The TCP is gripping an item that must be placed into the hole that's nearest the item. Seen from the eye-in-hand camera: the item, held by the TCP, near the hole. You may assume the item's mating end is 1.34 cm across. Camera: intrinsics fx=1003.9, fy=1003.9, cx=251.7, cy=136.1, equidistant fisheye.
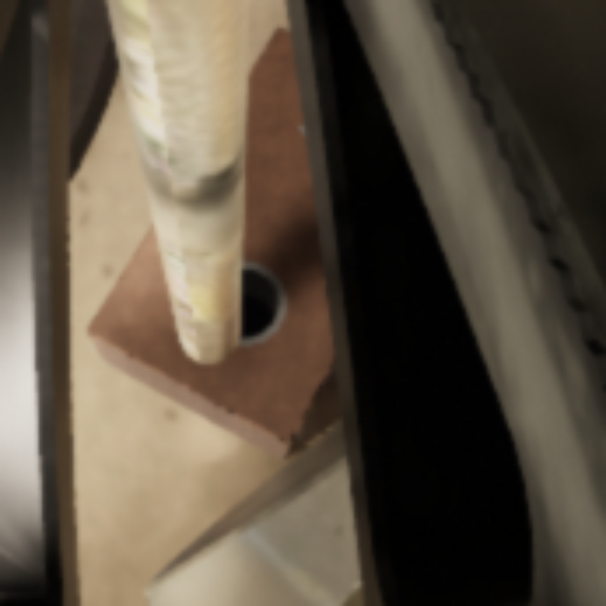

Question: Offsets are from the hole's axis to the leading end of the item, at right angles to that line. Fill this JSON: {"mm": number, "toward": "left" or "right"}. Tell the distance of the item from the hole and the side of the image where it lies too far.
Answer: {"mm": 7, "toward": "left"}
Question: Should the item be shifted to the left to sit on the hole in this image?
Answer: No
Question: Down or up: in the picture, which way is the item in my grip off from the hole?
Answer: down
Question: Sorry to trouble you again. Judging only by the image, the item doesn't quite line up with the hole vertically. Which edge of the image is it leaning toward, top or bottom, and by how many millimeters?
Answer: Bottom, 8 mm
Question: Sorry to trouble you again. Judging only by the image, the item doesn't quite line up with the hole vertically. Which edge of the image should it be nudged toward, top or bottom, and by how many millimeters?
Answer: Top, 8 mm
